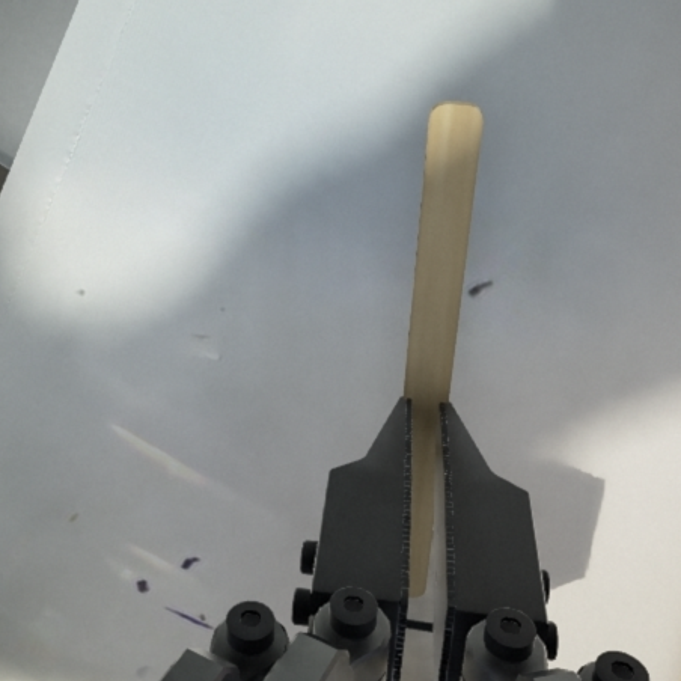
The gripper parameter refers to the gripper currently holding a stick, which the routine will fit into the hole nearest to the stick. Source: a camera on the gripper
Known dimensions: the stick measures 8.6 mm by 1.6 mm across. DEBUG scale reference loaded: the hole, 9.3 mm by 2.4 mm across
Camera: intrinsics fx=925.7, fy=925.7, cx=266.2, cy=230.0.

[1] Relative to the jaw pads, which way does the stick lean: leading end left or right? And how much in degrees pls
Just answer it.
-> 0°
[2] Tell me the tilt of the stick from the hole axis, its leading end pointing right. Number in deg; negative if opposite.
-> 0
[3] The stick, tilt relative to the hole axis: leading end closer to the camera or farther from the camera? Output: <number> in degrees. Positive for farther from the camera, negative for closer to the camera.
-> 5
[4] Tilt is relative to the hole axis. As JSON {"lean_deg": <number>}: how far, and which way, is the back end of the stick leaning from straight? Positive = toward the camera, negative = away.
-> {"lean_deg": 5}
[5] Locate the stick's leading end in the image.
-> (404, 593)
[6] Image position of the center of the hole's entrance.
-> (423, 626)
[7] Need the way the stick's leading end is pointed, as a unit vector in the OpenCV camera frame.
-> [-0.01, 0.89, 0.46]
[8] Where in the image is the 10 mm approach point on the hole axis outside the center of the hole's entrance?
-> (428, 591)
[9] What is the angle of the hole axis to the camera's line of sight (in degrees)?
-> 45
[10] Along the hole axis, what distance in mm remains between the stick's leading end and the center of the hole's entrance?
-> 7.7 mm
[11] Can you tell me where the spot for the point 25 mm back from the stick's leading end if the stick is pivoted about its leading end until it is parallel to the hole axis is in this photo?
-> (415, 501)
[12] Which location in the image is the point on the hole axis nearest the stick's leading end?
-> (427, 599)
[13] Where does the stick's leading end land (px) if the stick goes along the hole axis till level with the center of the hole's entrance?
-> (401, 620)
